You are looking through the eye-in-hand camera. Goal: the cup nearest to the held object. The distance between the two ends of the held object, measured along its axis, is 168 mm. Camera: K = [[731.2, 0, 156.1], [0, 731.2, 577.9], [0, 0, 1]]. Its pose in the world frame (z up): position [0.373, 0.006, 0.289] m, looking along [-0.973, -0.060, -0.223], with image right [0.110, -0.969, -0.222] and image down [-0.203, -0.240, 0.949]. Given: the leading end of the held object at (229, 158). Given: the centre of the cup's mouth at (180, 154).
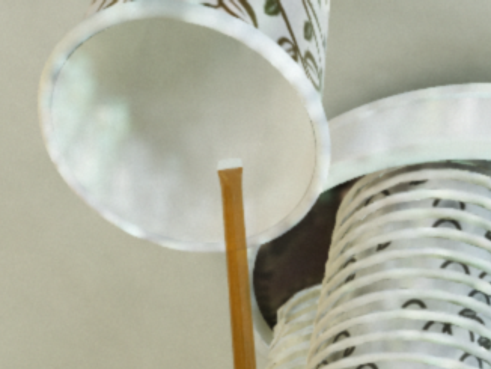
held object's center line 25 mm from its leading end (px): (234, 228)
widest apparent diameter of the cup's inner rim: 279 px
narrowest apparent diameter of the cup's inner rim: 215 px
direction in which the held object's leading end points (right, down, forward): [-0.03, -0.96, 0.28]
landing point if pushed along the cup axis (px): (231, 147)

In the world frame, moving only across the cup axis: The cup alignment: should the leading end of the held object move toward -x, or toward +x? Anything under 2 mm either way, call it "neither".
-x

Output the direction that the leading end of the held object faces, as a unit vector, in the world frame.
[-0.08, 0.24, -0.97]

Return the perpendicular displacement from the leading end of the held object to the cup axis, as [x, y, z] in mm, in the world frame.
[-7.7, 14.7, 0.0]

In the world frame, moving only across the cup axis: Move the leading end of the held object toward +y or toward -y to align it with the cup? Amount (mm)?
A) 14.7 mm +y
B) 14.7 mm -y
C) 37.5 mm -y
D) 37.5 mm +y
A

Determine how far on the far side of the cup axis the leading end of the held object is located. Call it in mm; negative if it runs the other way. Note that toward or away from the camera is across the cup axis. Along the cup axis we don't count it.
-8.0

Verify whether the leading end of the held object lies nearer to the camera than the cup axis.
yes

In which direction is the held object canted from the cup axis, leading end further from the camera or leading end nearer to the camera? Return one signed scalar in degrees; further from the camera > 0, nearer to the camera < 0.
5

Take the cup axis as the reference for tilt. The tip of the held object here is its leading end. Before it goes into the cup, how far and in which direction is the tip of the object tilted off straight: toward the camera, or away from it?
5° away from the camera

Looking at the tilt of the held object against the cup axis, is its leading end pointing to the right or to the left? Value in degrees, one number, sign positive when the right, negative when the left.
-14

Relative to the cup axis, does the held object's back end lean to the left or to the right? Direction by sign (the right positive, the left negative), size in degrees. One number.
14

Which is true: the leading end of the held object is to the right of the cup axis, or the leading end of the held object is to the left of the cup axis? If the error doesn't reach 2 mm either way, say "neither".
right
